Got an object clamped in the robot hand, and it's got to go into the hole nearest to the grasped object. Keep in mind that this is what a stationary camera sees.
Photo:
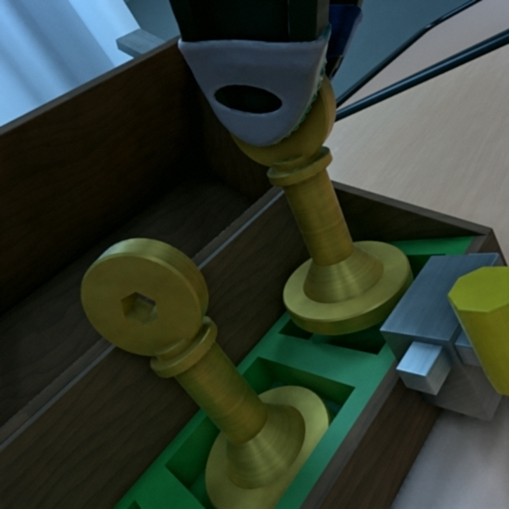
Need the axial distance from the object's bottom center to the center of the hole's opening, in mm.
5.8
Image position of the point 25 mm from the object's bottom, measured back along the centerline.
(322, 224)
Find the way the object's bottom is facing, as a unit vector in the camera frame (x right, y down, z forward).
[0.40, 0.81, 0.42]
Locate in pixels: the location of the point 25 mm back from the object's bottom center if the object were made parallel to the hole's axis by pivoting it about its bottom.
(310, 227)
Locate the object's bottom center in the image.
(347, 291)
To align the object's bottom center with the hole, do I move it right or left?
right
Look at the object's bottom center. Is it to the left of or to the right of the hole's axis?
left
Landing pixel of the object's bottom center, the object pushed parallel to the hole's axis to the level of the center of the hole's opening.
(355, 304)
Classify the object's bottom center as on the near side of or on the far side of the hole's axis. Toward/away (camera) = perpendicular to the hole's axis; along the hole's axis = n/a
near side
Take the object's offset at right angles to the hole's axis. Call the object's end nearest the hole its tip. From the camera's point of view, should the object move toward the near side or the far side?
Toward the far side.
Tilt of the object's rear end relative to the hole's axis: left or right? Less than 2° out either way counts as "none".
right
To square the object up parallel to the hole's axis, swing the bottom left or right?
right
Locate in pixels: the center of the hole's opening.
(356, 295)
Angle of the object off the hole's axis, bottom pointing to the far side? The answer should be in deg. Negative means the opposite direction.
5
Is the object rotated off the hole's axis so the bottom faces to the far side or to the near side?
far side
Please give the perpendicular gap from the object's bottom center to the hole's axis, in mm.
4.7
